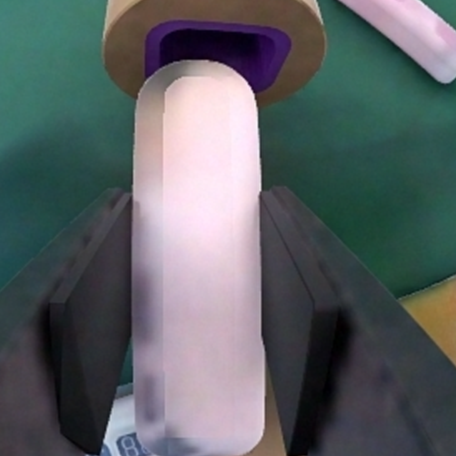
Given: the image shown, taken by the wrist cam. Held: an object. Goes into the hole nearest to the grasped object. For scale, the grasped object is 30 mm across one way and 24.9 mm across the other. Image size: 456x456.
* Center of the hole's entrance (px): [215, 61]
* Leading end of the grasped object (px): [195, 74]
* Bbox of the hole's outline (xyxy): [158, 29, 275, 88]
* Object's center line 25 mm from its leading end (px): [196, 161]
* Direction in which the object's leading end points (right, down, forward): [-0.01, -0.99, 0.15]
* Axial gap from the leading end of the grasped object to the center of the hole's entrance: 3 mm
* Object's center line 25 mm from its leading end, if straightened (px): [198, 157]
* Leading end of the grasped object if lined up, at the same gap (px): [216, 70]
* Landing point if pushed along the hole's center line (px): [195, 66]

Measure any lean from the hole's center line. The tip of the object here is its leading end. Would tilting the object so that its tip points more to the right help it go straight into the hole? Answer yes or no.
no

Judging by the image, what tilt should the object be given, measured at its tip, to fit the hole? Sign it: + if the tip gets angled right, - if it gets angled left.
-2°

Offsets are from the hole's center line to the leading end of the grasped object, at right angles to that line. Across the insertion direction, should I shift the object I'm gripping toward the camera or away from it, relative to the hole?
I should shift it toward the camera.

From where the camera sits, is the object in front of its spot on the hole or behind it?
behind

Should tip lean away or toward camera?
away

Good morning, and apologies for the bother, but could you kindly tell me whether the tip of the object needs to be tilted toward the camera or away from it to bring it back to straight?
Away

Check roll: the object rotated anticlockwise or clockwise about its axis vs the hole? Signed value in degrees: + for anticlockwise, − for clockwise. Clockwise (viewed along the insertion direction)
6

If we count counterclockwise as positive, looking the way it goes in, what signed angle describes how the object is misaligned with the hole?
6°
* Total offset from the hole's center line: 6 mm
